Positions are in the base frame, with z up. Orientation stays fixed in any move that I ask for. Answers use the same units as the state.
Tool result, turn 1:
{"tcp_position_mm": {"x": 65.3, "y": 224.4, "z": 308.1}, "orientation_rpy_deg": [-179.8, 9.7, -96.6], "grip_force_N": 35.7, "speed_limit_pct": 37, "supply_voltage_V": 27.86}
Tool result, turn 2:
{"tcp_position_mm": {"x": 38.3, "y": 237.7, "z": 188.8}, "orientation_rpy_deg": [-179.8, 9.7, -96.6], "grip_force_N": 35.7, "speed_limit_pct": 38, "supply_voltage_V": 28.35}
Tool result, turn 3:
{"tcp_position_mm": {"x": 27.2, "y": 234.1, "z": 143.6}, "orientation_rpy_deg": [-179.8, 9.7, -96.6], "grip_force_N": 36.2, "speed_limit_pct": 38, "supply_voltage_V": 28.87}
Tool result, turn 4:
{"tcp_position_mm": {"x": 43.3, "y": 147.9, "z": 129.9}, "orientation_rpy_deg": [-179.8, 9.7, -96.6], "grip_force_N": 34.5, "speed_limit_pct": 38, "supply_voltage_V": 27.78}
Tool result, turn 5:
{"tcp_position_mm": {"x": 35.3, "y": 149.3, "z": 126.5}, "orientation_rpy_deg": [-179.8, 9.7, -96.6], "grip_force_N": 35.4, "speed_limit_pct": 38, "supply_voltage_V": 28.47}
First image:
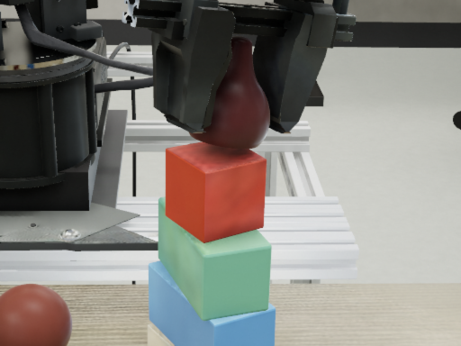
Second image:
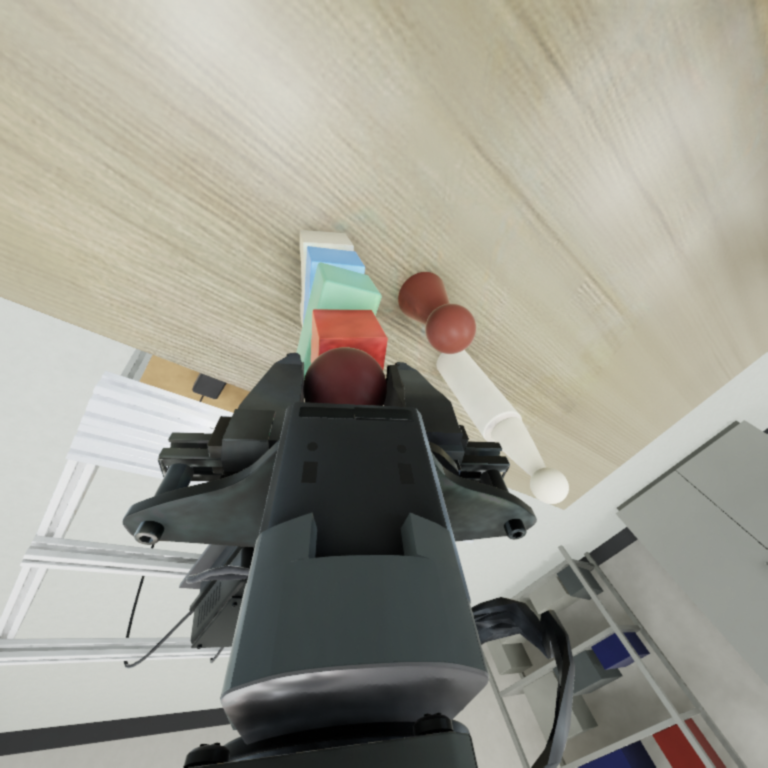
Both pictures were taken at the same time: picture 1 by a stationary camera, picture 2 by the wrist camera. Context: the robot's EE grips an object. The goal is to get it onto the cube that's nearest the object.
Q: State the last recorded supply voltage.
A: 28.47 V
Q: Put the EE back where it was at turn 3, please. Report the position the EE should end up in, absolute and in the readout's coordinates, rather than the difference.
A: {"x": 27.2, "y": 234.1, "z": 143.6}
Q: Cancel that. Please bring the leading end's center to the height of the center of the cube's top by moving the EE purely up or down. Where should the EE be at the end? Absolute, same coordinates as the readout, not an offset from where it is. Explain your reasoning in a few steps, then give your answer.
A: Now at {"x": 35.3, "y": 149.3, "z": 126.5}
Move by {"x": 0.0, "y": 0.0, "z": -5.2}
x: 35.3 + 0.0 = 35.3
y: 149.3 + 0.0 = 149.3
z: 126.5 - 5.2 = 121.3
Answer: {"x": 35.3, "y": 149.3, "z": 121.3}
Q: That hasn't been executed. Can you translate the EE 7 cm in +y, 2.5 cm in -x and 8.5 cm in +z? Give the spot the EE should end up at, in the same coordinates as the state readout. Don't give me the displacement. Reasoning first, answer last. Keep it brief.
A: Now at {"x": 35.3, "y": 149.3, "z": 126.5}
Move by {"x": -25.0, "y": 70.0, "z": 85.0}
x: 35.3 - 25.0 = 10.3
y: 149.3 + 70.0 = 219.3
z: 126.5 + 85.0 = 211.5
Answer: {"x": 10.3, "y": 219.3, "z": 211.5}
